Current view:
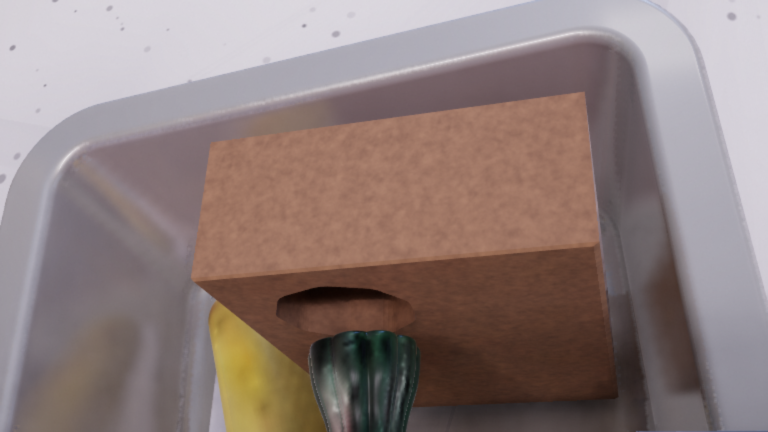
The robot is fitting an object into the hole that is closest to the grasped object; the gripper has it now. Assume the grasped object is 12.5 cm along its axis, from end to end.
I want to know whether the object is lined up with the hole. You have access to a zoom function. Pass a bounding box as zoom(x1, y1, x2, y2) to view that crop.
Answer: zoom(240, 102, 570, 432)
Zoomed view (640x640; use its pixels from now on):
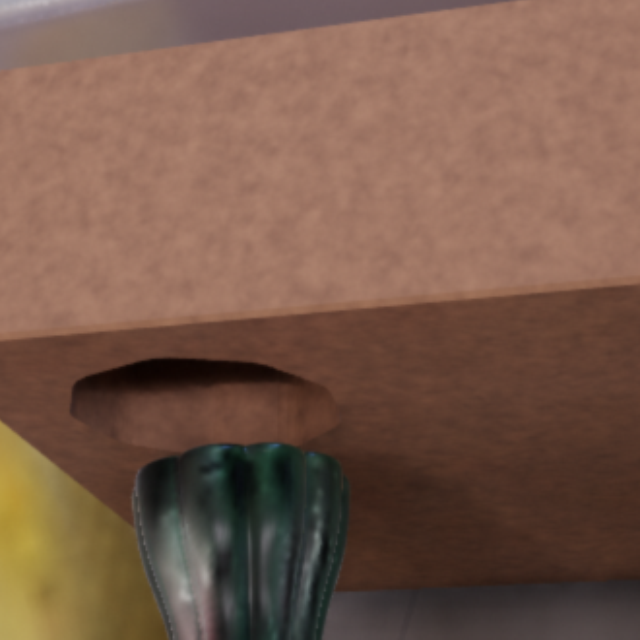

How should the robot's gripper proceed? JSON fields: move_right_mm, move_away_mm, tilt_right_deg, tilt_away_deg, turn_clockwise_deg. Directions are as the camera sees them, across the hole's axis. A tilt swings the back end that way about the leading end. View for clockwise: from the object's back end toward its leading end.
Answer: {"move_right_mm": -4.4, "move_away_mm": -2.4, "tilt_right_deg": -1, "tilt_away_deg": 0, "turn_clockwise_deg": 0}

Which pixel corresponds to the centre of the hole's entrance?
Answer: (204, 410)

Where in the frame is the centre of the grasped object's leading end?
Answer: (242, 470)

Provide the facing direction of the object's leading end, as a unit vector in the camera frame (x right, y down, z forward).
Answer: [0.02, -0.89, 0.46]

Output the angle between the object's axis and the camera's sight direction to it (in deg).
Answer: 72 degrees

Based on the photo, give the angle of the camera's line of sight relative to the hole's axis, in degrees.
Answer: 70 degrees

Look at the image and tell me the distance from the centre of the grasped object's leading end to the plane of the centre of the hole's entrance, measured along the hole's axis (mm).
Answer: 5.7 mm

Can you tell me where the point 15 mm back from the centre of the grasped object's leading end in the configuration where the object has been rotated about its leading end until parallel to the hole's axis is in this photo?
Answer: (237, 612)

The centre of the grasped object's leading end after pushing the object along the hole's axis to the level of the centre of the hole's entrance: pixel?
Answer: (245, 419)

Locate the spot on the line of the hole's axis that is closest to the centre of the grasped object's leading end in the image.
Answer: (201, 461)
